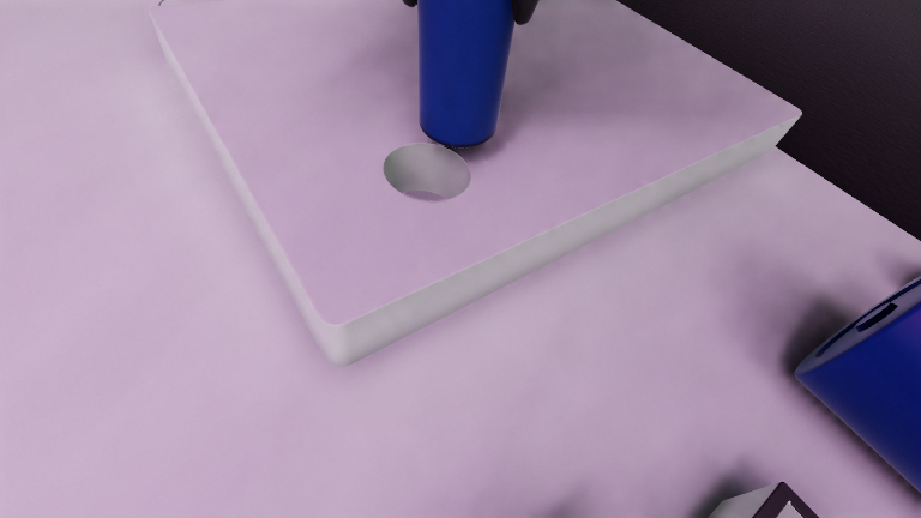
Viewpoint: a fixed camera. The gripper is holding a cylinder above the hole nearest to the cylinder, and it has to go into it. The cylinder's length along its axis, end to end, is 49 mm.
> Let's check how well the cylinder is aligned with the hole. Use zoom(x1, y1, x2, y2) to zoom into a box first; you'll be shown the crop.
zoom(340, 0, 650, 310)
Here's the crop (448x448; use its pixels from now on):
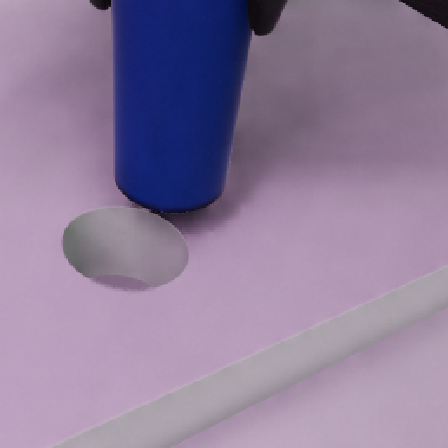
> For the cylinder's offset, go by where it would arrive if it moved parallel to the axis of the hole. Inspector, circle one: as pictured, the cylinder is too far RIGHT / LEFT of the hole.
Right
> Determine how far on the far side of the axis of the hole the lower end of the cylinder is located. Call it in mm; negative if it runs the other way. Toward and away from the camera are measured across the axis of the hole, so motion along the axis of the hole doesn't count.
8.2
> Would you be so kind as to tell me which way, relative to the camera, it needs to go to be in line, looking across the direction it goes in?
Toward the camera
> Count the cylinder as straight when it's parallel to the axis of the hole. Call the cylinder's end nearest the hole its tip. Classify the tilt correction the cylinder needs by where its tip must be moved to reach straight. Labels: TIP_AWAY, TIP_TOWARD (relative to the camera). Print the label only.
TIP_TOWARD
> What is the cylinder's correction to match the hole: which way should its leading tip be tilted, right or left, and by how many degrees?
Left, 5 degrees
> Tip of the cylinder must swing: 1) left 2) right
1
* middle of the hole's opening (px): (126, 244)
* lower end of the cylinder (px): (170, 176)
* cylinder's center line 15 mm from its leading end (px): (178, 74)
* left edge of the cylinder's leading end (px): (114, 170)
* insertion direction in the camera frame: [-0.16, 0.63, 0.76]
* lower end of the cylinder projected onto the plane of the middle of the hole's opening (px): (163, 214)
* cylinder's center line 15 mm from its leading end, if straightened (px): (189, 69)
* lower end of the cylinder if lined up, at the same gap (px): (131, 206)
